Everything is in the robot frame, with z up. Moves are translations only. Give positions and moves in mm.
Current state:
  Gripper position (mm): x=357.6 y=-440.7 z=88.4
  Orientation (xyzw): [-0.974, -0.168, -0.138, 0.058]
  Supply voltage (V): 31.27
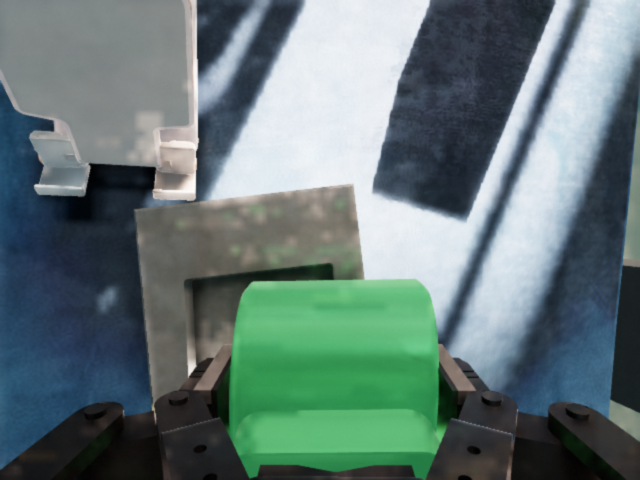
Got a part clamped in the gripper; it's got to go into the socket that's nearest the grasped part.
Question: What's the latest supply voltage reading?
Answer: 31.27 V
